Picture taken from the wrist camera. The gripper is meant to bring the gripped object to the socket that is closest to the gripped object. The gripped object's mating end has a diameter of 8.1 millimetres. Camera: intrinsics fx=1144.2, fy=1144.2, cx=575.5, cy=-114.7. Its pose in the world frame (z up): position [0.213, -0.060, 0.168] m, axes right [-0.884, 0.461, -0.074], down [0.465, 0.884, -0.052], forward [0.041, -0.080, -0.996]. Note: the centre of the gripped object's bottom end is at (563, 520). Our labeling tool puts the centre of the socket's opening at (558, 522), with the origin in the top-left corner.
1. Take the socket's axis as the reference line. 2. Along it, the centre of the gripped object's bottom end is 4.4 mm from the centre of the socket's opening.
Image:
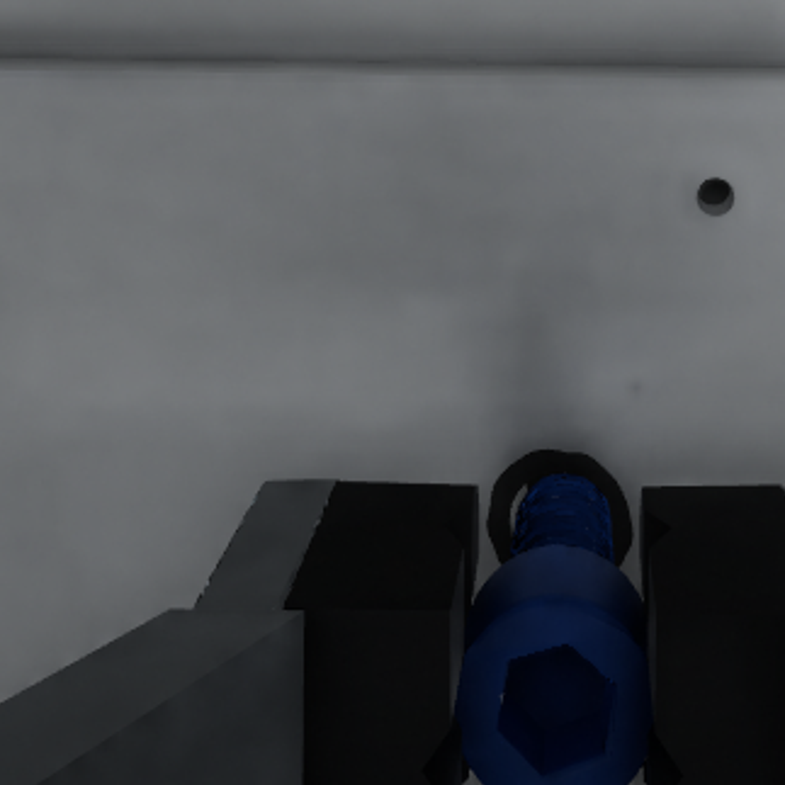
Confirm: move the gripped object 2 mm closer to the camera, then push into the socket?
Not yet. That move goes the wrong way. Swing the gripped object's back end 3 deg left and 6 deg farther from the camera, pivoting on its leading end. Shift the gripped object 2 mm farther from the camera. Then guide it straight in.
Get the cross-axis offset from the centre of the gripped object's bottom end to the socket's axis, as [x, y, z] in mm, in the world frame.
[1.8, 1.7, 0.0]
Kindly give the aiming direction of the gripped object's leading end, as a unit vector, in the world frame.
[0.10, 0.05, -0.99]
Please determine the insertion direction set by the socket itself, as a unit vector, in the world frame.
[0.00, 0.00, -1.00]
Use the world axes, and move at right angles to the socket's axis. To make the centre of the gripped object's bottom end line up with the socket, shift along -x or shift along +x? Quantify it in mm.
2 mm +x
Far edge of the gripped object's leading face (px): (555, 571)
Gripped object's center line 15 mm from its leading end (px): (559, 605)
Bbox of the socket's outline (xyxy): [509, 471, 608, 573]
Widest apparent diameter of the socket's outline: 103 px
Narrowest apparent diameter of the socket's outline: 96 px
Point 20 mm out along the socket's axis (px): (534, 662)
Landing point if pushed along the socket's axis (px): (567, 495)
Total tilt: 6 deg
